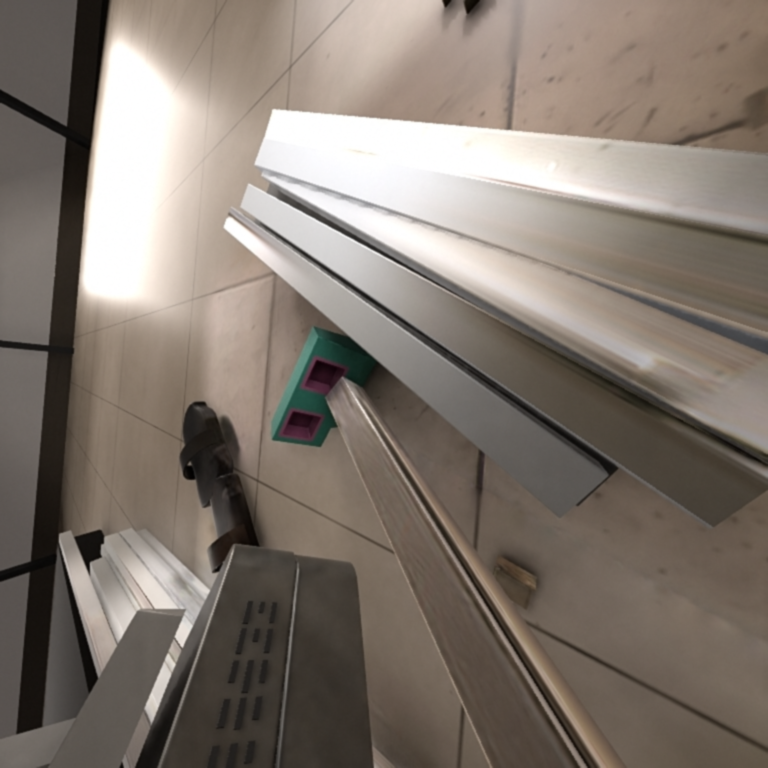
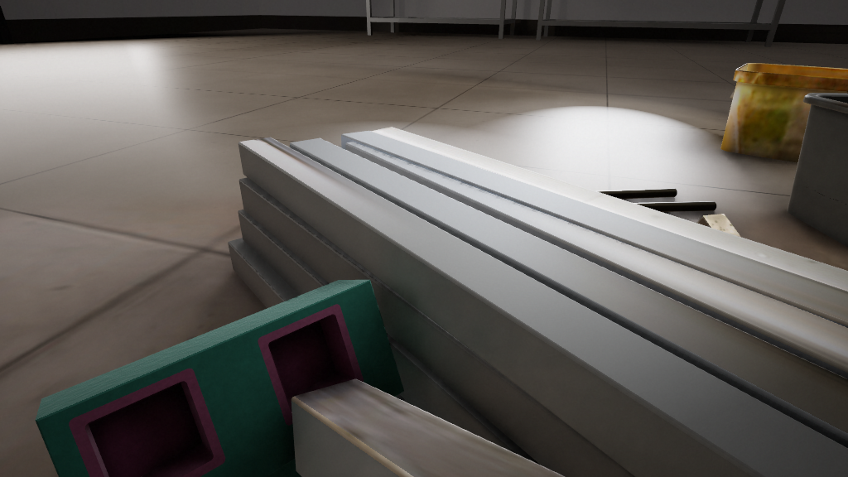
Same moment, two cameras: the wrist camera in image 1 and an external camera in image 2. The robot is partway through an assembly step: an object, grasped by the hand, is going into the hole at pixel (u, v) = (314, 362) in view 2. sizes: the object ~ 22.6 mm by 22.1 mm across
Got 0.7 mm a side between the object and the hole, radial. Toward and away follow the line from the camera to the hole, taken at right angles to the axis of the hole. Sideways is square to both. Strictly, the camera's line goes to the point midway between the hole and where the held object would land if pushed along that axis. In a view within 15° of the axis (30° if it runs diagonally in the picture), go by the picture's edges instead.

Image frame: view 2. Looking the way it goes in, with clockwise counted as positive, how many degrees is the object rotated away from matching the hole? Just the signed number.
+13
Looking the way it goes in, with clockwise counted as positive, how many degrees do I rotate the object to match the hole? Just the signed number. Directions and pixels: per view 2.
-13
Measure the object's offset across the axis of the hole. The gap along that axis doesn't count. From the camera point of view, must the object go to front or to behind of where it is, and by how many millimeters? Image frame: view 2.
To front, 10 mm
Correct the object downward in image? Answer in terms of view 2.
No
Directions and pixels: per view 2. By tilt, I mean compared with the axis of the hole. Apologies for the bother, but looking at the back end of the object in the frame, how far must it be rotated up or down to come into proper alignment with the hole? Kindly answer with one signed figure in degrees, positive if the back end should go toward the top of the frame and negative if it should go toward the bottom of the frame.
+3°
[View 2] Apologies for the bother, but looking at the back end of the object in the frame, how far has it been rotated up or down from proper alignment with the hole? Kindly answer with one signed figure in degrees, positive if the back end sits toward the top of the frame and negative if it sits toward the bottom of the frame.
-3°
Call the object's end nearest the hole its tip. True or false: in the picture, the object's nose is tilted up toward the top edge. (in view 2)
True
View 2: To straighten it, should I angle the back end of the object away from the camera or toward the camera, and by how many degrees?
Toward the camera, 2 degrees
